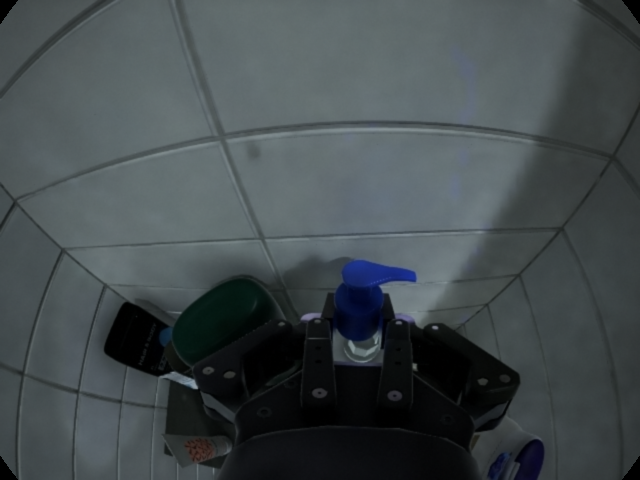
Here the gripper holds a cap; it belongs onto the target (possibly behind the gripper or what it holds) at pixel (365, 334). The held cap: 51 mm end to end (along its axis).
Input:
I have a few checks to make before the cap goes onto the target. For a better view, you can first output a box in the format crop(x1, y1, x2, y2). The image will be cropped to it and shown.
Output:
crop(300, 240, 430, 370)
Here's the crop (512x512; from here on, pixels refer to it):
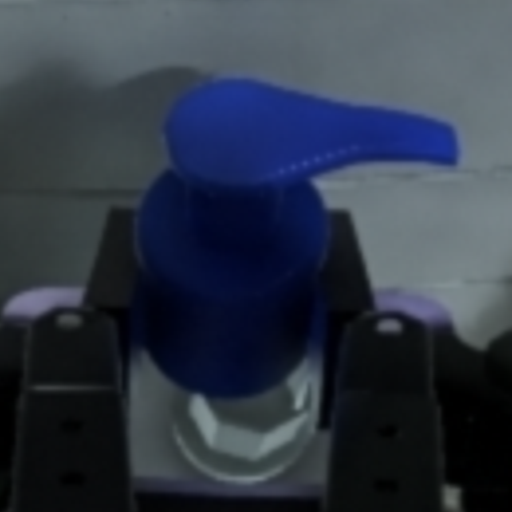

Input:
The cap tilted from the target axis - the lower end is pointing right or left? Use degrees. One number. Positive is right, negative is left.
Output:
+5

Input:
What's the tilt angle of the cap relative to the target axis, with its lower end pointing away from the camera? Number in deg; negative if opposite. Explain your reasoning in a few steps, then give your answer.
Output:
If it were straight, the cap would be seen about 18° from end-on
It's seen about 31° from end-on
Its back end leans 31 - 18 = 13° away from the camera, so its lower end points toward the camera
Final answer: -13

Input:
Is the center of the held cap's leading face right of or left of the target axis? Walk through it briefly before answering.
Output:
Lower end at (227, 322), target at (257, 372)
Gap along the axis ≈ 26.4 mm
Pushed straight on, it lands at (219, 362)
Its miss has a component of 38.9 px left
Scale that way ≈ 5.08 px/mm
Offset = 38.9 / 5.08 = 7.7 mm
Final answer: Left

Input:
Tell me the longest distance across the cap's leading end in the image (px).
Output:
172

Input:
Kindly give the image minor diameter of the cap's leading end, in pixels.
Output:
149

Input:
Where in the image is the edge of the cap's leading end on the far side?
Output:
(247, 253)

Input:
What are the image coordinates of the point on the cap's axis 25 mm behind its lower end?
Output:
(231, 240)

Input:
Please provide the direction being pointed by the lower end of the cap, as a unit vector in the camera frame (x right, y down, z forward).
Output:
[0.08, 0.75, 0.66]

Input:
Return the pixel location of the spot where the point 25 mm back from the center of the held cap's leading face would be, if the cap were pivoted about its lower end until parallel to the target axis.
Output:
(236, 273)

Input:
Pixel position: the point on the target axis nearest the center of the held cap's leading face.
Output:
(269, 334)
